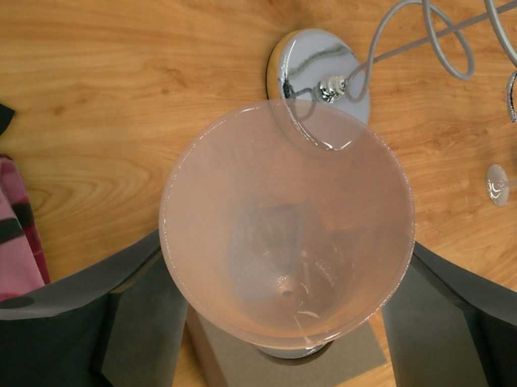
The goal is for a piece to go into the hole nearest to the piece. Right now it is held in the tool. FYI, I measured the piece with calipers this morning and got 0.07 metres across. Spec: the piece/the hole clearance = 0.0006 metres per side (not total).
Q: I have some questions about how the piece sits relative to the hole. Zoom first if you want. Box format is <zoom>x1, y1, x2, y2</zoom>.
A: <zoom>160, 137, 410, 387</zoom>
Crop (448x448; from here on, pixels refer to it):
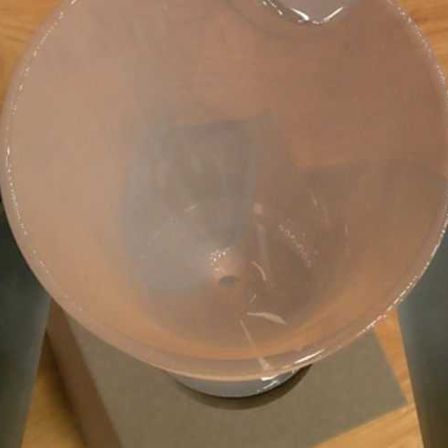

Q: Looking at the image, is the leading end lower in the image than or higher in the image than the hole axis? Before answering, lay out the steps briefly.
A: Leading end at [229, 293], hole at [232, 317]
Gap along the axis ≈ 30.1 mm
Pushed straight in, it lands at [229, 282]
Its miss has a component of 35.0 px toward the top of the picture
Scale that way ≈ 2.57 px/mm
Offset = 35.0 / 2.57 = 13.6 mm
So: Higher

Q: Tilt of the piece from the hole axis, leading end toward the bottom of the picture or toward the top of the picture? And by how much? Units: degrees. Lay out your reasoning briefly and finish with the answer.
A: Leading end at [229, 293]
50 mm back along its center line: [229, 278]
If it were straight, that would be at [230, 316]
The difference has a component of 38.0 px toward the top of the picture
At about 3.38 px/mm, that's 38.0 / 3.38 = 11.2 mm
Its tail end leans asin(11.2 / 50) = 13° that way, so its leading end points toward the bottom of the picture
So: 13 deg down

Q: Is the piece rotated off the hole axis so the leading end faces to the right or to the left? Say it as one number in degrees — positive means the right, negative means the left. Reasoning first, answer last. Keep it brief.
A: Leading end at [229, 293]
50 mm back along its center line: [229, 278]
If it were straight, that would be at [230, 316]
The difference has a component of 1.5 px to the left
At about 3.33 px/mm, that's 1.5 / 3.33 = 0.5 mm
Its tail end leans asin(0.5 / 50) = 1° that way, so its leading end points to the right
So: 1
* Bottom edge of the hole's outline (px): [233, 410]
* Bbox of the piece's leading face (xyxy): [133, 198, 328, 395]
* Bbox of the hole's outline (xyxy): [143, 227, 323, 409]
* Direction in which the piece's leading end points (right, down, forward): [0.07, 0.31, 0.95]
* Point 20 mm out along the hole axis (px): [233, 326]
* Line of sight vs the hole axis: 10 deg
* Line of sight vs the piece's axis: 5 deg
